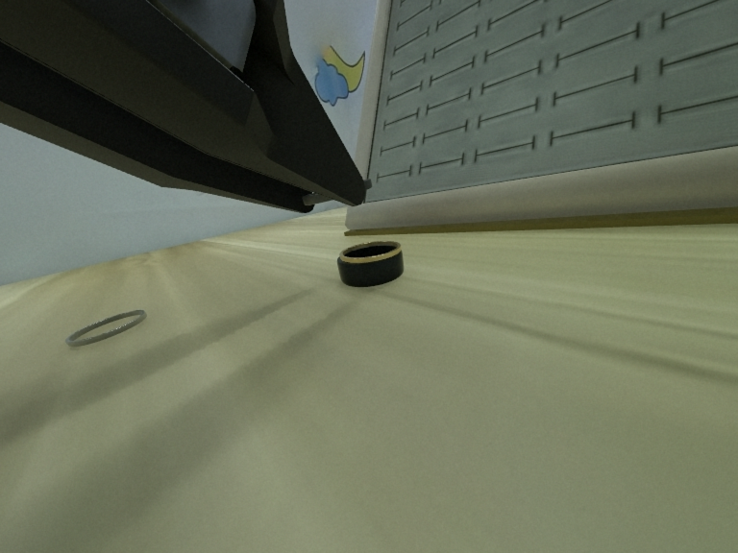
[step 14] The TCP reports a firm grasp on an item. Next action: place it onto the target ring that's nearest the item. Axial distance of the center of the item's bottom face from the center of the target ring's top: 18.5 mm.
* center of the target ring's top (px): (369, 248)
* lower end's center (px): (338, 195)
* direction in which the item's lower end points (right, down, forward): [0.24, 0.88, 0.41]
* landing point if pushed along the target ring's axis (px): (350, 254)
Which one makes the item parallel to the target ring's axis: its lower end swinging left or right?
left
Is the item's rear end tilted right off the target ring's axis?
no
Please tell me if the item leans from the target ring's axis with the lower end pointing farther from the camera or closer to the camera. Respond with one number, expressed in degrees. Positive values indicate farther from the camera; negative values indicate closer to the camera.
3
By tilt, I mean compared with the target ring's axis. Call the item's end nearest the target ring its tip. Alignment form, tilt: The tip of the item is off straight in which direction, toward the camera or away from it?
The tip is off straight by 3° away from the camera.
